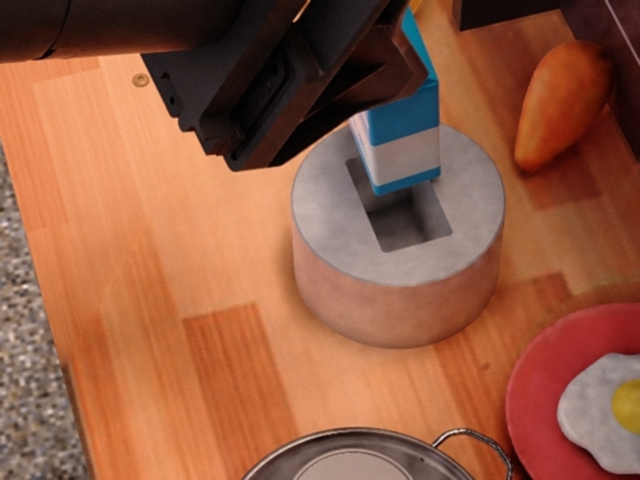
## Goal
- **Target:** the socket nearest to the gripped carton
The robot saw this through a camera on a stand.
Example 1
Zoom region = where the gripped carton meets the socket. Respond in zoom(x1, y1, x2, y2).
zoom(250, 0, 580, 330)
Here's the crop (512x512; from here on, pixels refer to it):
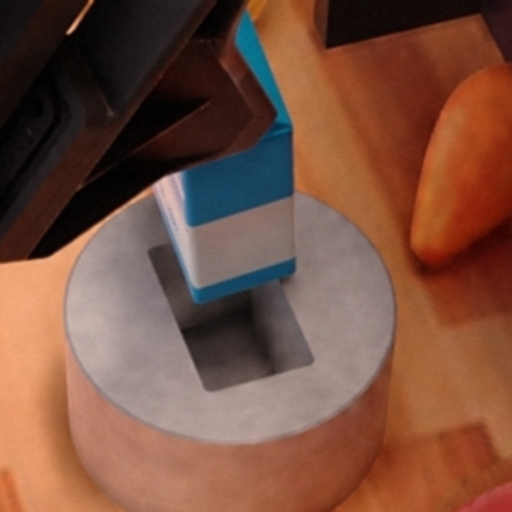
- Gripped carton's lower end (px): [218, 213]
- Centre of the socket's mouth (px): [229, 305]
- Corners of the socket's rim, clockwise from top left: [145, 249], [252, 221], [316, 363], [206, 393]
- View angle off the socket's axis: 37°
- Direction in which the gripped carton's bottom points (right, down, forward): [0.07, 0.40, 0.91]
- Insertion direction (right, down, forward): [0.02, 0.59, 0.81]
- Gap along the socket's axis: 6 mm
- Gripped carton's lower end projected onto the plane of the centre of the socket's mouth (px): [217, 229]
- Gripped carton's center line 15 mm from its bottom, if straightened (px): [218, 174]
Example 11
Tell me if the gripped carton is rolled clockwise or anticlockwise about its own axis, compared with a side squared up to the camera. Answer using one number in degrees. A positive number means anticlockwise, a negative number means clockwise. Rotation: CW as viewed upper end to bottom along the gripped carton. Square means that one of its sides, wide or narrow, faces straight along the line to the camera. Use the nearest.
+15
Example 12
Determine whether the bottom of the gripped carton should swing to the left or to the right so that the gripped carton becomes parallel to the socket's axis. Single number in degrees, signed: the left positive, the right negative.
+2
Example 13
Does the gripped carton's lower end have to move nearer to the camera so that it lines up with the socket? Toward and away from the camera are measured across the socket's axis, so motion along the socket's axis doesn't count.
Yes
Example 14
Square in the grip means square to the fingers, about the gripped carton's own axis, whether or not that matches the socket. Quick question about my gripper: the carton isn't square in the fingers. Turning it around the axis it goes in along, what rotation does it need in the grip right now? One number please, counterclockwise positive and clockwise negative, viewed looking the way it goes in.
7°
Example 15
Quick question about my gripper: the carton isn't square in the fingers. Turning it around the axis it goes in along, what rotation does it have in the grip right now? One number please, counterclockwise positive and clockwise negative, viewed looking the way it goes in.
-7°
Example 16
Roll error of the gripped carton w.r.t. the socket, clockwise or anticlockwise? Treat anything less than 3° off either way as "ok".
ok
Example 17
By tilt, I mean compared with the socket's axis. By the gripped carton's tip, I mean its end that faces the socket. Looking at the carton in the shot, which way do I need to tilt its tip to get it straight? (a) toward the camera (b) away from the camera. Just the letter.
a
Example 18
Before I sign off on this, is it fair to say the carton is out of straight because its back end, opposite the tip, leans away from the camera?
No
